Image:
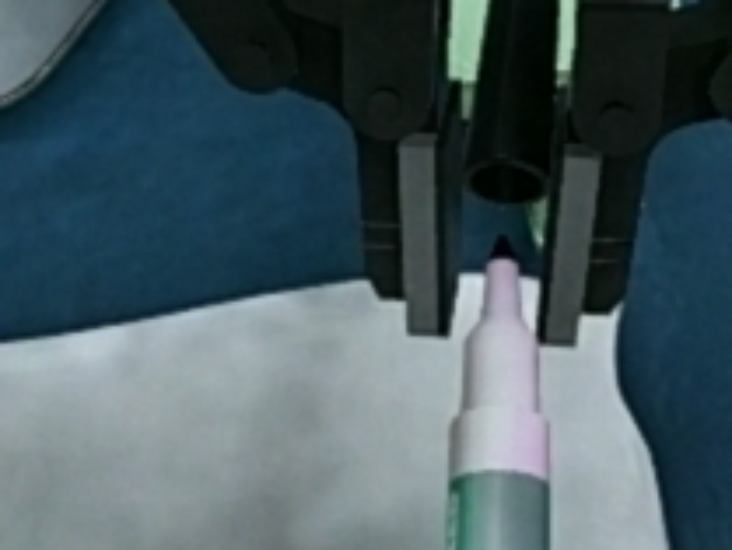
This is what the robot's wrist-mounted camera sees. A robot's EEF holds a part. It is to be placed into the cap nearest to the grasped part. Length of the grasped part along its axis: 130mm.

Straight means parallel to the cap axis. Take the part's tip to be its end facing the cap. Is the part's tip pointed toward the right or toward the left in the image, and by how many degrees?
Toward the left, 4°
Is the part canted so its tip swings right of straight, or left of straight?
Left
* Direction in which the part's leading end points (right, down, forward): [0.03, -0.84, 0.55]
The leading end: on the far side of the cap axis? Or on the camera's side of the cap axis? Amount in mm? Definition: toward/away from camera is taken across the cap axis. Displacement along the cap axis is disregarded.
0.3 mm to the camera's side
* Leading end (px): (502, 237)
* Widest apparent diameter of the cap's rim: 72 px
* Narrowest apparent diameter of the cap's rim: 38 px
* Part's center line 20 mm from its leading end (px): (501, 343)
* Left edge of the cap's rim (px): (469, 181)
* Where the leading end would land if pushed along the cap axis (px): (508, 183)
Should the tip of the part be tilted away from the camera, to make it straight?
No
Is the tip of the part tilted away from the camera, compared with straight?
Yes
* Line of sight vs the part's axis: 55°
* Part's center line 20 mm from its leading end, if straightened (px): (491, 349)
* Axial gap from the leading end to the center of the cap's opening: 10.5 mm
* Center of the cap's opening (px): (506, 184)
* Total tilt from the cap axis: 8°
